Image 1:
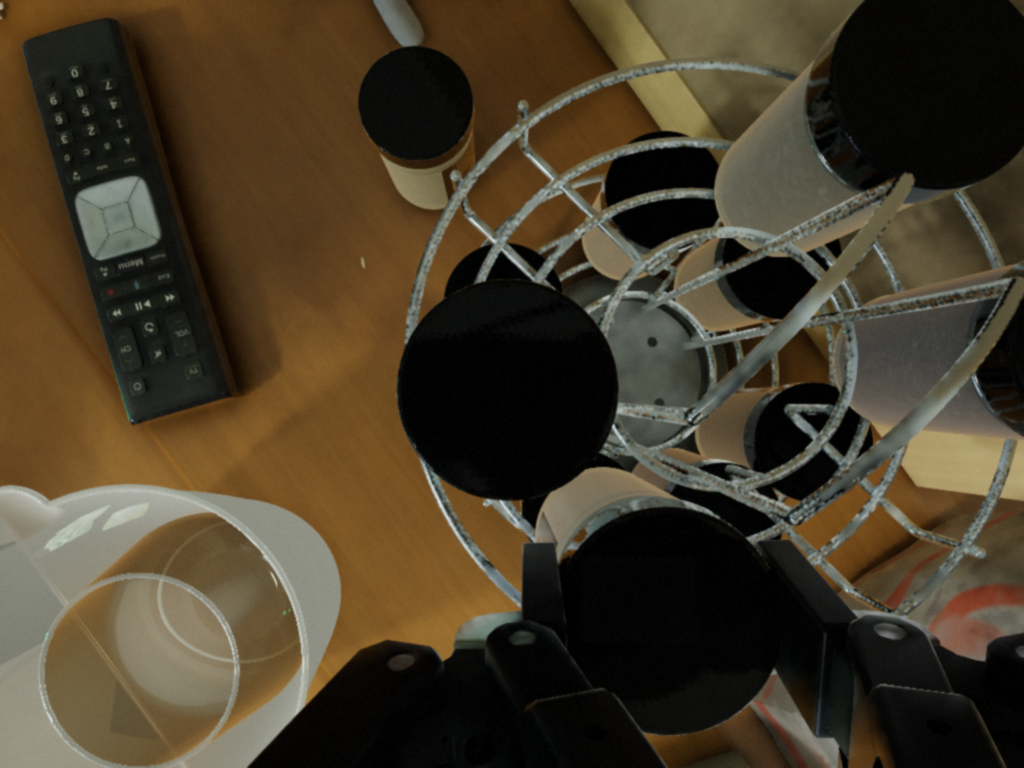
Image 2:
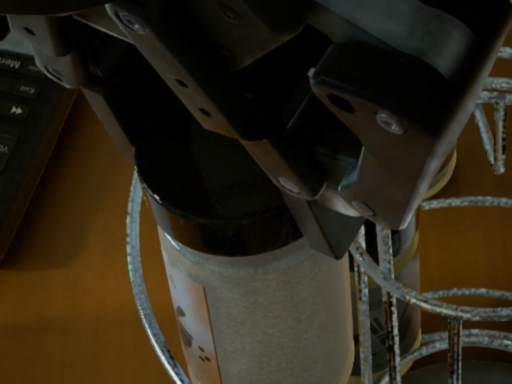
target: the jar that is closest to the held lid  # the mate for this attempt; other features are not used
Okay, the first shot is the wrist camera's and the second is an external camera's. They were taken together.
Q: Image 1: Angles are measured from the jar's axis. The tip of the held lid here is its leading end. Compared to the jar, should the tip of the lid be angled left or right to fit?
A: Left.
